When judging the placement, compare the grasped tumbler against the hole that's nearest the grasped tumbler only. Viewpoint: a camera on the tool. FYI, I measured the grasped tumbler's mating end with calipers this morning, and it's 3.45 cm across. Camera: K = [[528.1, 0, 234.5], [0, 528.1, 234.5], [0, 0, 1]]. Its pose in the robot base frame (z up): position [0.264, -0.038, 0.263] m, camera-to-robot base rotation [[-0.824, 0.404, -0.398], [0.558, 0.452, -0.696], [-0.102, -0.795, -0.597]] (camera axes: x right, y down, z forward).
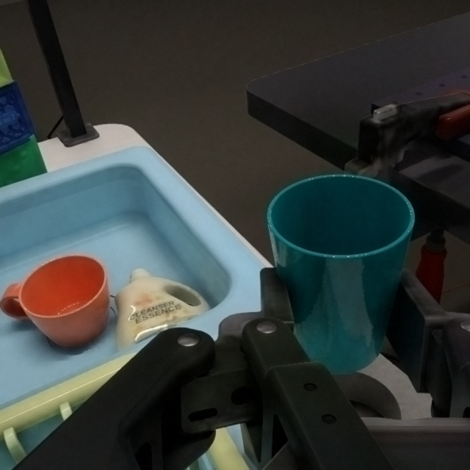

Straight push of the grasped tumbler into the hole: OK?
Not yet. Shift the grasped tumbler 5.0 mm to the right and 8.6 mm toward the viewer. Then guide it straight in.
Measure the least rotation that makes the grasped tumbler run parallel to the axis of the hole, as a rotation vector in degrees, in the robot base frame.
[0, 0, 0]
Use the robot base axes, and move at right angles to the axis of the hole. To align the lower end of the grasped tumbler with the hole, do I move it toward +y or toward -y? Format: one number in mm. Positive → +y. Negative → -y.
9.7
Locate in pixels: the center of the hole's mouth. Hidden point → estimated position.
(348, 411)
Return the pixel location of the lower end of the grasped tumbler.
(335, 338)
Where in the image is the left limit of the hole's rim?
(297, 406)
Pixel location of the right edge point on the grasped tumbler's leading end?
(382, 342)
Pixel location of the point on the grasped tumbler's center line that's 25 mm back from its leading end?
(337, 284)
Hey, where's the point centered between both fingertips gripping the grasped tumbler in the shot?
(331, 293)
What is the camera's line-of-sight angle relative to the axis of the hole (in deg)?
35°
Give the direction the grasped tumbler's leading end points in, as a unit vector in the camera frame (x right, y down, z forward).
[0.10, 0.79, 0.60]
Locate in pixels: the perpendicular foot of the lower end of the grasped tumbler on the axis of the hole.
(350, 359)
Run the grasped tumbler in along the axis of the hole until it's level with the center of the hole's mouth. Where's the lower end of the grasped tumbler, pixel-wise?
(335, 390)
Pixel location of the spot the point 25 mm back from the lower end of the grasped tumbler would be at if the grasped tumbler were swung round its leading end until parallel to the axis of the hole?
(336, 284)
